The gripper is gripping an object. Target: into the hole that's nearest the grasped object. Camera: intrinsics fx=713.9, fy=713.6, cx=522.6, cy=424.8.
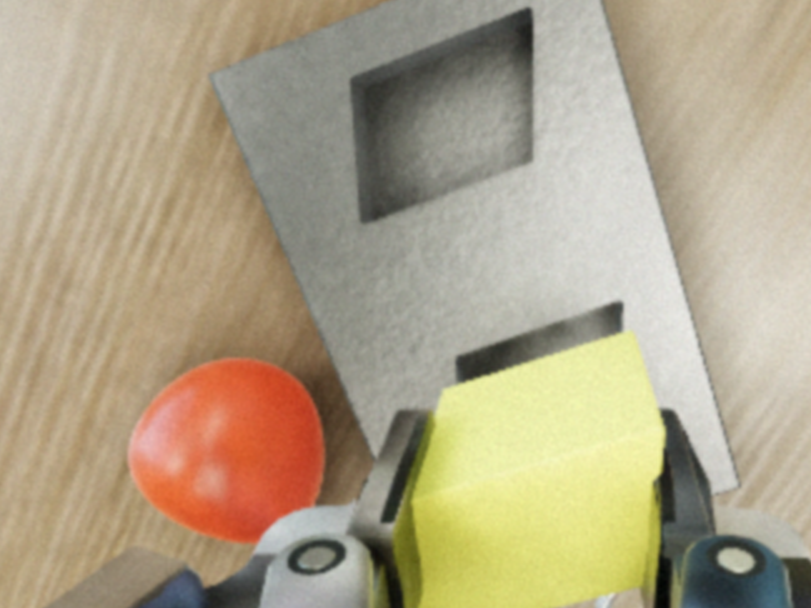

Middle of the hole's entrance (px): (538, 391)
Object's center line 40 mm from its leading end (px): (532, 543)
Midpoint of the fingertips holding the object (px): (535, 457)
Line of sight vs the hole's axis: 14 degrees
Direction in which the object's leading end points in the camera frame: [0.03, -0.46, 0.89]

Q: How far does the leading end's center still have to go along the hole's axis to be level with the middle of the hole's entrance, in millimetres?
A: Can't tell exactly from nearly end-on: roughly 11 to 29 mm. A look from the side would settle it.
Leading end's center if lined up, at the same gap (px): (538, 421)
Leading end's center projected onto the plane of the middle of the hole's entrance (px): (536, 393)

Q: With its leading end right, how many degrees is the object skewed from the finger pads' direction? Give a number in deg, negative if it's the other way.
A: 0

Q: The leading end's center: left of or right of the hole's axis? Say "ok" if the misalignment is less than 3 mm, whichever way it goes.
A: ok

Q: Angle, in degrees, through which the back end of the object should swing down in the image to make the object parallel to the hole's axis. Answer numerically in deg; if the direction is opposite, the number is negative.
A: -11

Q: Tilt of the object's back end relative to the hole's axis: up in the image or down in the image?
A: Down
